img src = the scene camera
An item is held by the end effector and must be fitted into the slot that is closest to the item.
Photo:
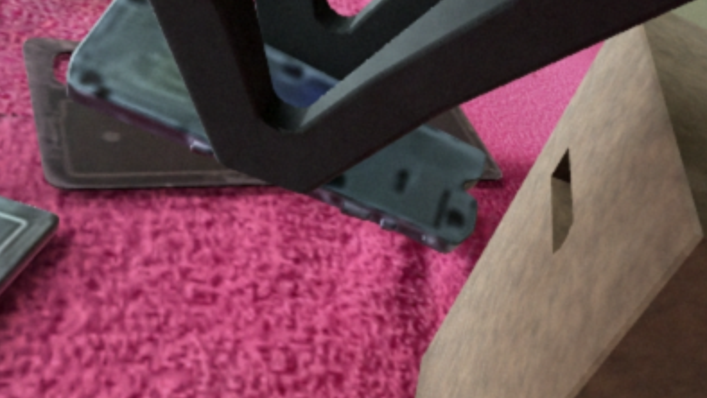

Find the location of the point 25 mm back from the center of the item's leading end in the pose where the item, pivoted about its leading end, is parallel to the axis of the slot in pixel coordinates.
(344, 158)
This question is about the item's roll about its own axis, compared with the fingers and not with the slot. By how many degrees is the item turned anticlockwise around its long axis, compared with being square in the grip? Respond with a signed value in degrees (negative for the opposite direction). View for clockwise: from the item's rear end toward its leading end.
-14.4
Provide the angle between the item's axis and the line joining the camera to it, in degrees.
74.8
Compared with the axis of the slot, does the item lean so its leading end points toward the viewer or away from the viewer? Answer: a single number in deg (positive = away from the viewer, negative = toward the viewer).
4.2
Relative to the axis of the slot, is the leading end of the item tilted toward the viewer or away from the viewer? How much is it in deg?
4.2° away
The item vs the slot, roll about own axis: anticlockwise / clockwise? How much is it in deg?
21.9° clockwise
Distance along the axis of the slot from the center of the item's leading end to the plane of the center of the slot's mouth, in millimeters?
17 mm
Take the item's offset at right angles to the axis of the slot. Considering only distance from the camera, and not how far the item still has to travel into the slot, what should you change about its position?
Move it farther from the camera
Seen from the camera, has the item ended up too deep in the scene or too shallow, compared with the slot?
Too shallow
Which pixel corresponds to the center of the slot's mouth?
(561, 199)
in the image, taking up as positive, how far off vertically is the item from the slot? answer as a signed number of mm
-7 mm
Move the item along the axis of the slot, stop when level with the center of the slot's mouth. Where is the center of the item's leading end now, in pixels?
(561, 236)
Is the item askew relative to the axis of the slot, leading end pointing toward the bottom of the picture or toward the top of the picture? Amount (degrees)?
4.2° down
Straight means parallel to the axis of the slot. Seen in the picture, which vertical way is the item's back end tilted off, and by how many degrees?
Up, 4.2°
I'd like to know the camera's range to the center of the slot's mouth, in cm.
14.3 cm
